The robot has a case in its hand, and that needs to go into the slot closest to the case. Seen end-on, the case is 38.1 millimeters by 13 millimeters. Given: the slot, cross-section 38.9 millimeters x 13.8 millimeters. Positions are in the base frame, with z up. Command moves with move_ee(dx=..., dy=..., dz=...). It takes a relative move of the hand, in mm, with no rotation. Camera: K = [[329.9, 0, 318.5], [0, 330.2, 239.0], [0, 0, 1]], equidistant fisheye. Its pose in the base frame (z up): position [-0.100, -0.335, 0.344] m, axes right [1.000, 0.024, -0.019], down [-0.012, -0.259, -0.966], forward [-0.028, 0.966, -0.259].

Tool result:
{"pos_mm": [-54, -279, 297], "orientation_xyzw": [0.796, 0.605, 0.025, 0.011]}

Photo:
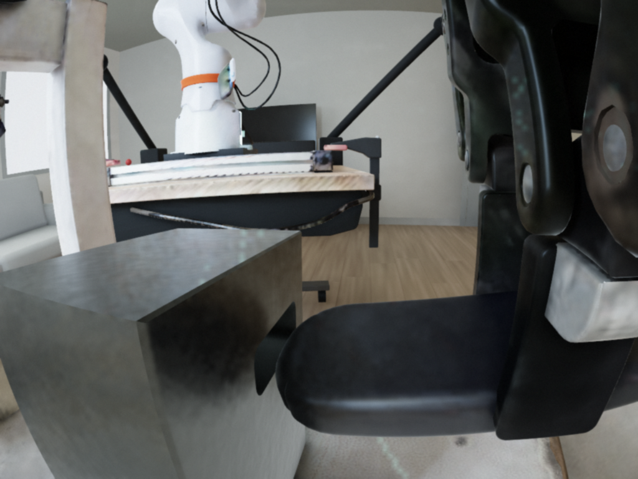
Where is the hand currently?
[-54, -279, 297]
